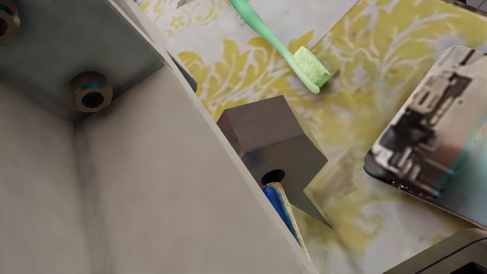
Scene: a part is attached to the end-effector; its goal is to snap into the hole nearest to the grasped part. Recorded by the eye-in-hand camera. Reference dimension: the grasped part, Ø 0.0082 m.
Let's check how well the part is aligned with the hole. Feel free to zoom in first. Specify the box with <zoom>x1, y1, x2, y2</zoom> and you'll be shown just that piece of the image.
<zoom>220, 160, 320, 260</zoom>
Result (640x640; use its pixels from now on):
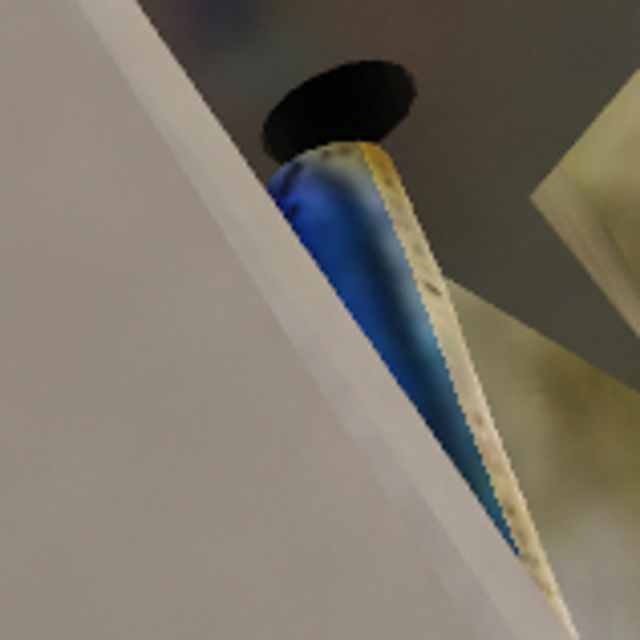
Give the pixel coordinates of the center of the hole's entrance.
[338, 114]
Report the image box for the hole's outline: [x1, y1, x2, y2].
[261, 59, 415, 168]
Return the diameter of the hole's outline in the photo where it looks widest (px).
168 px
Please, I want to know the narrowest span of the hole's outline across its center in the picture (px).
89 px
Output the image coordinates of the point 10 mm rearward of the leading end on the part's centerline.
[381, 324]
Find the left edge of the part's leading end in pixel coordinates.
[262, 208]
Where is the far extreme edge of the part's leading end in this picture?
[341, 214]
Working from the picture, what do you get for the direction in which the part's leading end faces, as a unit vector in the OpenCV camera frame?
[-0.27, -0.74, 0.61]
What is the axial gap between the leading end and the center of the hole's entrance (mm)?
5.2 mm
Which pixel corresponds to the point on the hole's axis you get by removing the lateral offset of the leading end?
[371, 182]
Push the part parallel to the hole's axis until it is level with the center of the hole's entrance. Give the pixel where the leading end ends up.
[294, 114]
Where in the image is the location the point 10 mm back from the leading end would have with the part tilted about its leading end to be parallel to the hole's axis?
[390, 320]
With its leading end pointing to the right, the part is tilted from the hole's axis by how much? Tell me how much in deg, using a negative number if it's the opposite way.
3
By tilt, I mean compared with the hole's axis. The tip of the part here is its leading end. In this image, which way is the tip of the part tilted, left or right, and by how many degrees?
Right, 3 degrees
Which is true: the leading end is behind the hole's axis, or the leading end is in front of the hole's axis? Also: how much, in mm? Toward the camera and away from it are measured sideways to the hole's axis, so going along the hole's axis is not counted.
in front, 2.2 mm
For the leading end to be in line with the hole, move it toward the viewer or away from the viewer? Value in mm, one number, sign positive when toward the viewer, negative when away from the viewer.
-2.2
